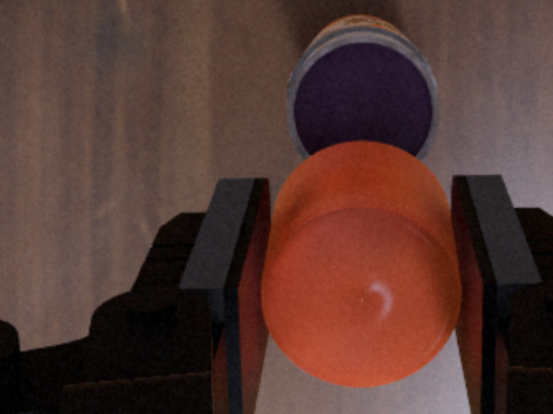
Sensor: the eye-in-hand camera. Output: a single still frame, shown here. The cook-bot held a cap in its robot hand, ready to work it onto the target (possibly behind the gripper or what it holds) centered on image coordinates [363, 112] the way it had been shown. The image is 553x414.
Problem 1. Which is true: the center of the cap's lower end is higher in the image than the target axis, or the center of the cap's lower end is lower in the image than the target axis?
Lower
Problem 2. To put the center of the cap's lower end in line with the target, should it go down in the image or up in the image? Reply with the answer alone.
Up
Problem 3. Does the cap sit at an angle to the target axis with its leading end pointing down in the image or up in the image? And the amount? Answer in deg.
Up, 10 degrees
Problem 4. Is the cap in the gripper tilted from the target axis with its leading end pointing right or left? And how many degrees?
Right, 1 degree
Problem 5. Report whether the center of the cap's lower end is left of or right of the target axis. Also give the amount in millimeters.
0 mm
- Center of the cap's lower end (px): (362, 226)
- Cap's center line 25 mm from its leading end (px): (361, 300)
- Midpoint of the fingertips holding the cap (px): (361, 259)
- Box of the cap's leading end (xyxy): [272, 140, 451, 308]
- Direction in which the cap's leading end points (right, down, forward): [-0.02, -0.22, 0.98]
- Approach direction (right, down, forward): [-0.03, -0.05, 1.00]
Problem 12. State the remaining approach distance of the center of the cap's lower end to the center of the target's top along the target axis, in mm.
Can't tell exactly when looking along the axis: about 0 to 19 mm. A look from the side would help.
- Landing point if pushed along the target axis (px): (361, 209)
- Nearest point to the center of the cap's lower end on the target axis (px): (364, 122)
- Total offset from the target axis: 16 mm
